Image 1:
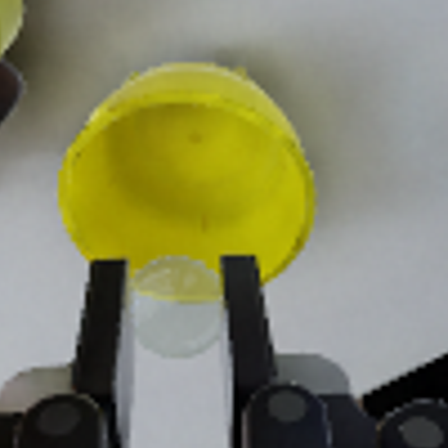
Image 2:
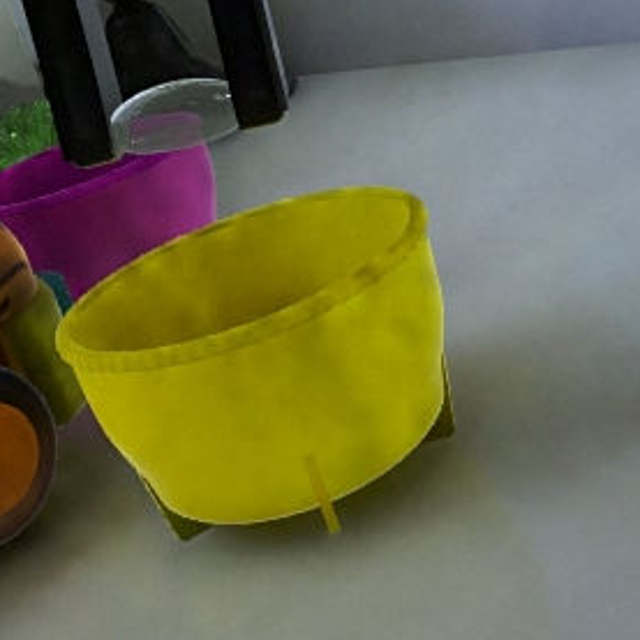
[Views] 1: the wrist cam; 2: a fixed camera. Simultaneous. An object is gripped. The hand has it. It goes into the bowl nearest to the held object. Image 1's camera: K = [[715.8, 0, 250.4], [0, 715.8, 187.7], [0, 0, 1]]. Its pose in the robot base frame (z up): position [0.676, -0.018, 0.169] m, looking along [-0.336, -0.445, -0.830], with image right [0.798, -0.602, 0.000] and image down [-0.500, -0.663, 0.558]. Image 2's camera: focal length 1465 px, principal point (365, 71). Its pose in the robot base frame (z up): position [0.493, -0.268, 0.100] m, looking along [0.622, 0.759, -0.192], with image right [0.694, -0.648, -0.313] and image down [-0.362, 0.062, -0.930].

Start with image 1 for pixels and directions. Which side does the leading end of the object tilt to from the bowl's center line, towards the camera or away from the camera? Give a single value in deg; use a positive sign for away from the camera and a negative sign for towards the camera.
25.2
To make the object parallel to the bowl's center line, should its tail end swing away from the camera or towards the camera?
away
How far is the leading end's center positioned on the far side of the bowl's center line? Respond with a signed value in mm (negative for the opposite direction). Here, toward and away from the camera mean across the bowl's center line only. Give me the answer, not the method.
7.5
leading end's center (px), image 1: (177, 303)
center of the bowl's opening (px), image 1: (187, 209)
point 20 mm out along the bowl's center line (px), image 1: (179, 266)
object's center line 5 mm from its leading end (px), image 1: (177, 311)
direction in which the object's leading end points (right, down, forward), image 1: [-0.09, -0.16, 0.98]
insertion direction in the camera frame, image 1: [0.00, -0.56, 0.83]
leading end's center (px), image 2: (183, 136)
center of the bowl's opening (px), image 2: (239, 263)
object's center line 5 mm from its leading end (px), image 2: (176, 103)
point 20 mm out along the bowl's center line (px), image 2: (195, 142)
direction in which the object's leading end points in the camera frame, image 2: [0.24, 0.94, -0.24]
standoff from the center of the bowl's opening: 23.0 mm
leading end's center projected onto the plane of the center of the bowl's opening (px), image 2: (235, 280)
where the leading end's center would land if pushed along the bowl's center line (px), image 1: (185, 235)
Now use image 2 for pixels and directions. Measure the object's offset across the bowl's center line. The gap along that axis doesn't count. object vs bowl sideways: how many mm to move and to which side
1.3 mm, right
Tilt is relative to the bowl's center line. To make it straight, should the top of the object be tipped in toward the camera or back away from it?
It should be tipped 24.2 degrees in toward the camera.
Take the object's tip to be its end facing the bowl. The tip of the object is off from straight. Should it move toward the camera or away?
away
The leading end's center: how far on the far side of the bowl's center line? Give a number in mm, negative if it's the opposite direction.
-7.4
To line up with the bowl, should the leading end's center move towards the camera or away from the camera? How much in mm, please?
away, 7.4 mm
